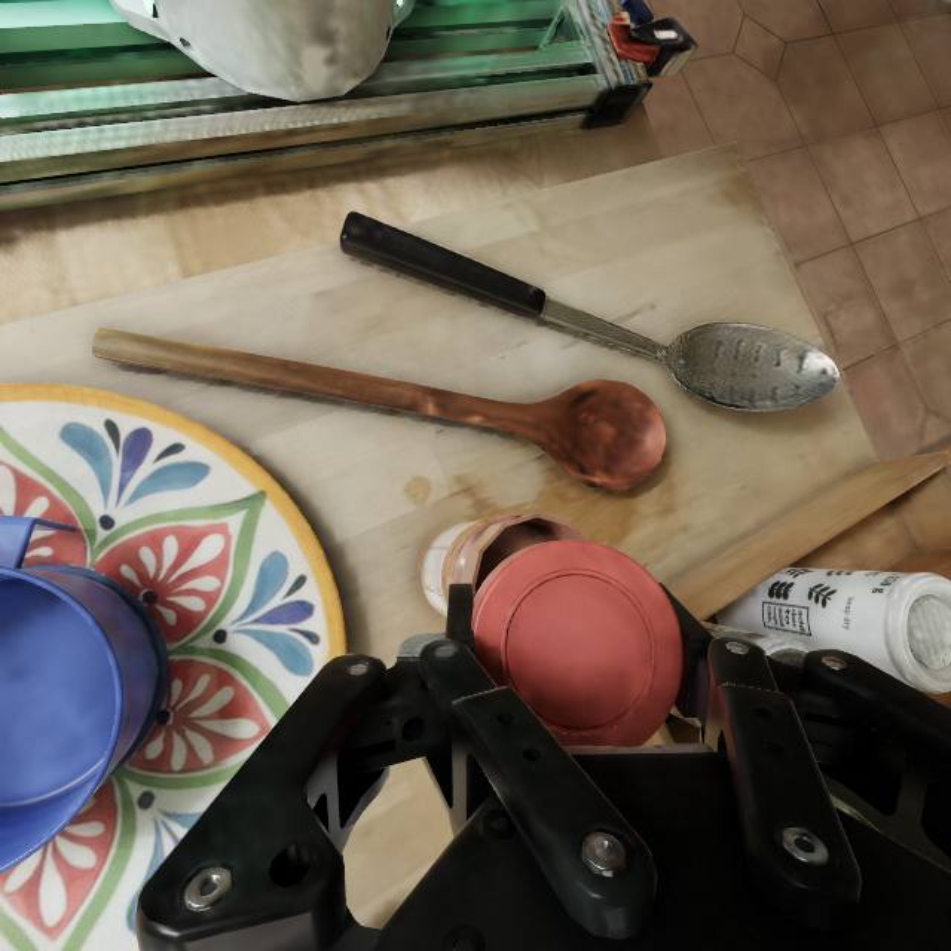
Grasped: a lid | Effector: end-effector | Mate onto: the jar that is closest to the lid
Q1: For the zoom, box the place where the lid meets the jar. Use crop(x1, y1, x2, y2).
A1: crop(320, 410, 720, 810)
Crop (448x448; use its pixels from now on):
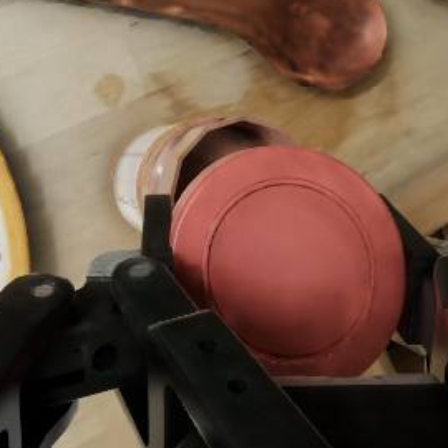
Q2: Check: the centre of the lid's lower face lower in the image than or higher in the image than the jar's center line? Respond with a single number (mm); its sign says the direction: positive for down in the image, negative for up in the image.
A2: 14.3
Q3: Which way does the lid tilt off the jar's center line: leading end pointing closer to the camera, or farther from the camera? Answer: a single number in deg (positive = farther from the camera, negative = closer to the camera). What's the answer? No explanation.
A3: 13.6
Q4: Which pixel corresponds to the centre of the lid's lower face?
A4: [272, 257]
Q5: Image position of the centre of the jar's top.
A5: [246, 196]
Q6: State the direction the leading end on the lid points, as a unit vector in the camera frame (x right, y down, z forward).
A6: [-0.03, 0.20, 0.98]
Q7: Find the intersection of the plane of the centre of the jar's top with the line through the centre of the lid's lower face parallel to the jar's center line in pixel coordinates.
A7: [231, 241]
